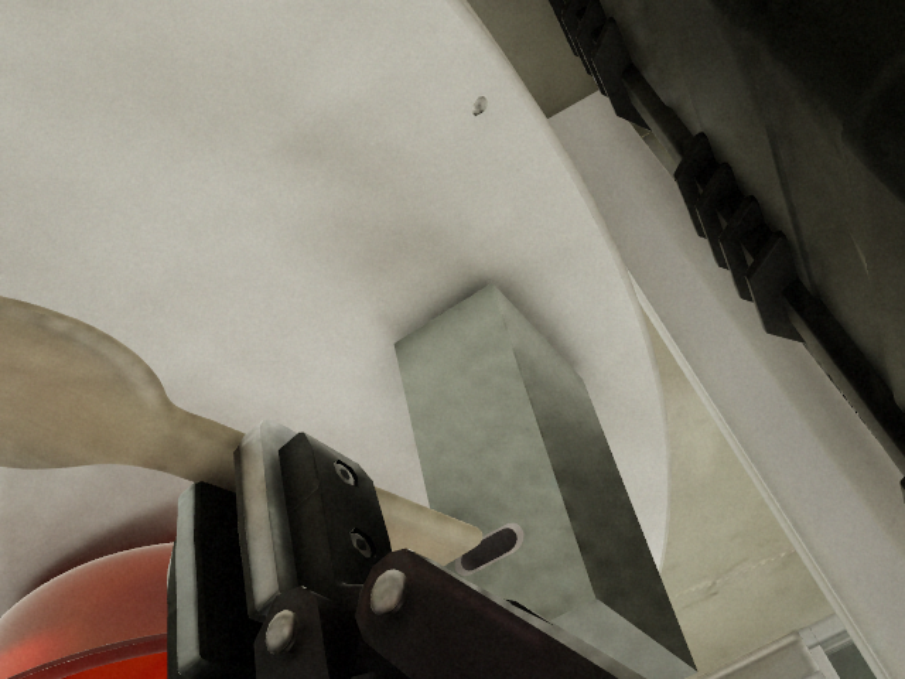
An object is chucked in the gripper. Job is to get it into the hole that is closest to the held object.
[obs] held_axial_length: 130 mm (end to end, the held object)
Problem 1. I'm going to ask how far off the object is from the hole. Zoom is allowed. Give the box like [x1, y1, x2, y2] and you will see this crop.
[370, 450, 580, 660]
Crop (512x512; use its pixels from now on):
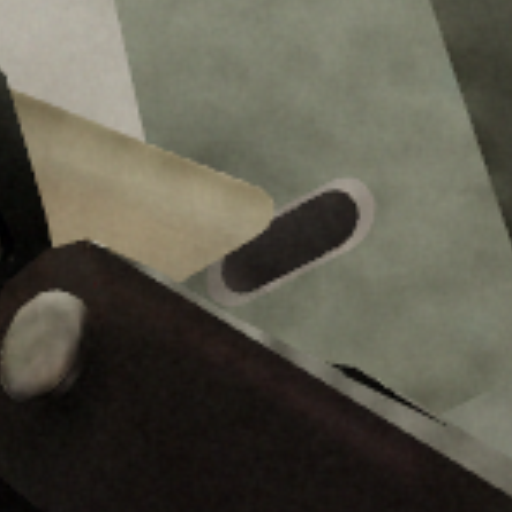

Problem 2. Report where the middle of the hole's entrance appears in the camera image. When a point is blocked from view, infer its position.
(288, 241)

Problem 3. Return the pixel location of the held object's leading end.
(217, 239)

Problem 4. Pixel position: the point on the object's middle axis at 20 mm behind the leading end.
(74, 188)

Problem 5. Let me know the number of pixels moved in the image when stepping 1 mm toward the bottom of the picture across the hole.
11.0

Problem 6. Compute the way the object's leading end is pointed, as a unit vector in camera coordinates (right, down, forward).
[0.59, 0.37, 0.71]

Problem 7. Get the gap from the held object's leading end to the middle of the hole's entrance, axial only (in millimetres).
9.6 mm

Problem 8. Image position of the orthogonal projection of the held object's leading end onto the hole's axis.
(233, 204)

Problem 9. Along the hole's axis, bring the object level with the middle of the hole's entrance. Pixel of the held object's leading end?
(273, 276)

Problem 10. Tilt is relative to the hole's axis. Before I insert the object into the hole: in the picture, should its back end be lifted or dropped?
Lifted

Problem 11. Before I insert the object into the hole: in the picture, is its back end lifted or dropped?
Dropped

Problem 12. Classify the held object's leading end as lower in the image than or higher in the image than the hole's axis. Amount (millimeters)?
Lower, 3.4 mm

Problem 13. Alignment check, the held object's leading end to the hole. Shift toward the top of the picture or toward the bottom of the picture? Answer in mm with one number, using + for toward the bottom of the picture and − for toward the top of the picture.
-3.4
